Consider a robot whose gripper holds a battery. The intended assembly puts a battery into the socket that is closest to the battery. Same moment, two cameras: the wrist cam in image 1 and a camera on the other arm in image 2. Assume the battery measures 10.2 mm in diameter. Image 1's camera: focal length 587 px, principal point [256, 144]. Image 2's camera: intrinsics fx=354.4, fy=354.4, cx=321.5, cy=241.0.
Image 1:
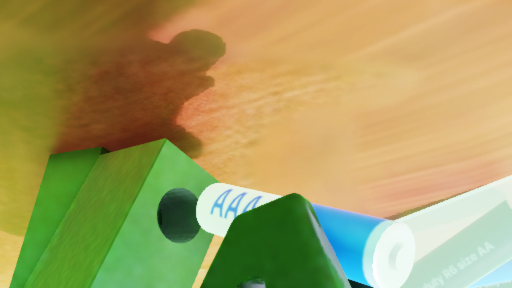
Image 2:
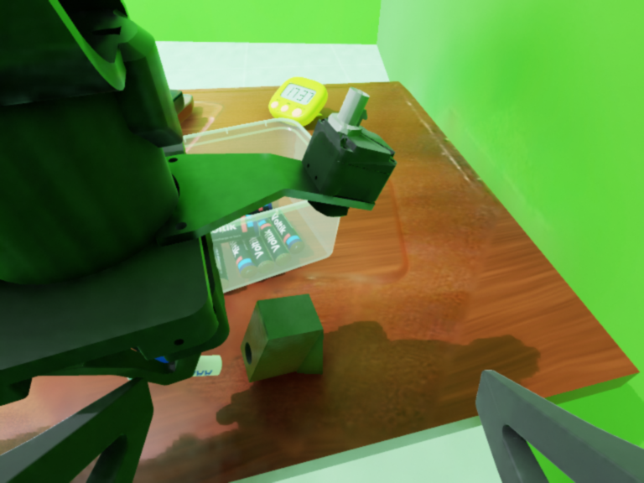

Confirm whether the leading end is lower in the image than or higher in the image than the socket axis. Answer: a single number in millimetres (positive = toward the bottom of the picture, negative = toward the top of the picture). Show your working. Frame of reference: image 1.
Leading end at [215, 207], socket at [180, 215]
Gap along the axis ≈ 17.8 mm
Pushed straight in, it lands at [164, 212]
Its miss has a component of 4.1 px toward the top of the picture
Scale that way ≈ 4.43 px/mm
Offset = 4.1 / 4.43 = 0.9 mm
=> -0.9
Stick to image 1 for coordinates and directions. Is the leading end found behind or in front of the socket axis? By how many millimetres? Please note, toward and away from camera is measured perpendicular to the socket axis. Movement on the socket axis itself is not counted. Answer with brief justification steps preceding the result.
Image 1: leading end at [215, 207], socket at [180, 215]
Image 2: leading end at [219, 365], socket at [248, 353]
Let g be the gap along the axis, d the offset away from image 1's camera, and s the offset downward in image 1
s ≈ -0.9 mm
In image 1 it looks 7.2 mm out along the axis: 0.59 g + 0.8 d = 7.2
In image 2 it looks 16.3 mm out along the axis: 0.96 g + 0.23 d - 0.14 s = 16.3
Solving: g = 17.8 mm, d = -4.2 mm
=> In front, 4.2 mm
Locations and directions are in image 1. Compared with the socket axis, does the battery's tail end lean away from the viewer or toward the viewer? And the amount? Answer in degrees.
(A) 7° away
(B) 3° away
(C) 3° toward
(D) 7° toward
C
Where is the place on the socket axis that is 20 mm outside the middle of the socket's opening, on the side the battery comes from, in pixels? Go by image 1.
[238, 209]
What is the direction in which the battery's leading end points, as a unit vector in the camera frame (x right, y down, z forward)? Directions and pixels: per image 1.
[-0.65, -0.08, 0.76]
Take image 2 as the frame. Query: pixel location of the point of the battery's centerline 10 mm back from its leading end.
[200, 365]
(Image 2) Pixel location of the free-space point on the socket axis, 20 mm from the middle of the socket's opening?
[213, 360]
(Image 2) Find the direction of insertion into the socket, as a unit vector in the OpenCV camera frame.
[0.87, -0.05, 0.48]
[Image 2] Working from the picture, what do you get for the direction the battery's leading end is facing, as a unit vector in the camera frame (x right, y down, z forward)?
[0.81, 0.16, 0.56]
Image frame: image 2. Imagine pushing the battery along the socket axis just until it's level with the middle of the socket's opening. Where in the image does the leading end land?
[250, 358]
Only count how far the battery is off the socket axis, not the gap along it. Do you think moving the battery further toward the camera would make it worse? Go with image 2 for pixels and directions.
Yes
